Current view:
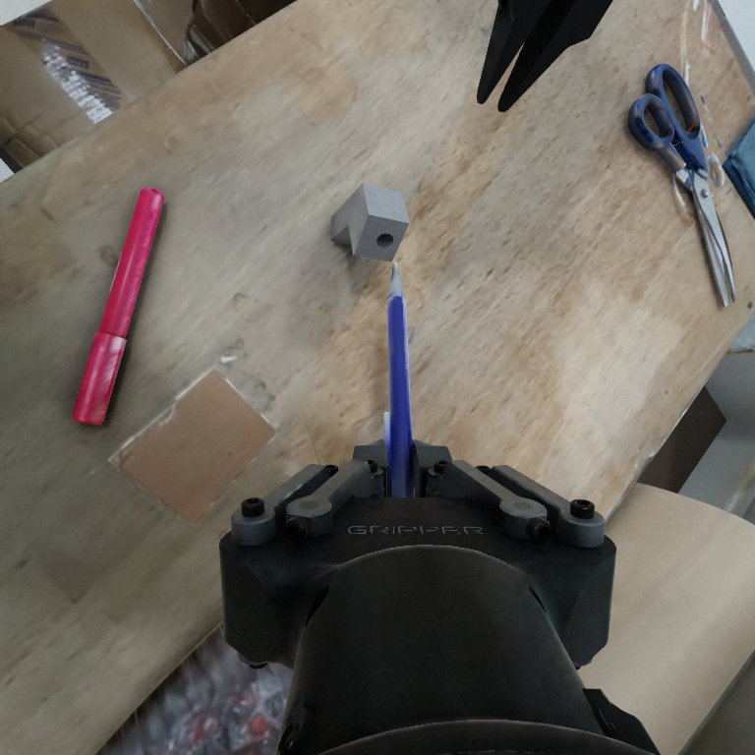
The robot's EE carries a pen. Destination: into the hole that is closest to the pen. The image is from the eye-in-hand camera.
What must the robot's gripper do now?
Tilt the pen's back end 8.6 degrees to the right and 9.8 degrees toward the viewer, pivoting on its leading end. Move the pen 3 mm to the left and 5 mm away from the viewer. Then guide it straight in.

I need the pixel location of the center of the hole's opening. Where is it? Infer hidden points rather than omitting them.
(385, 240)

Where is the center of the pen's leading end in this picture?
(395, 263)

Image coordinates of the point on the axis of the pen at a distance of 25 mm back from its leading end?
(396, 303)

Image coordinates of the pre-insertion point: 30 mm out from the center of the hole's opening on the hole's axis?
(392, 277)

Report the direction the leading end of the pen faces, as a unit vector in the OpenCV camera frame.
[-0.01, -0.91, 0.42]

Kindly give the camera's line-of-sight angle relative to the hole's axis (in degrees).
39.5 degrees

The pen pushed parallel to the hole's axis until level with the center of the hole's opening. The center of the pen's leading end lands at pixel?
(388, 232)
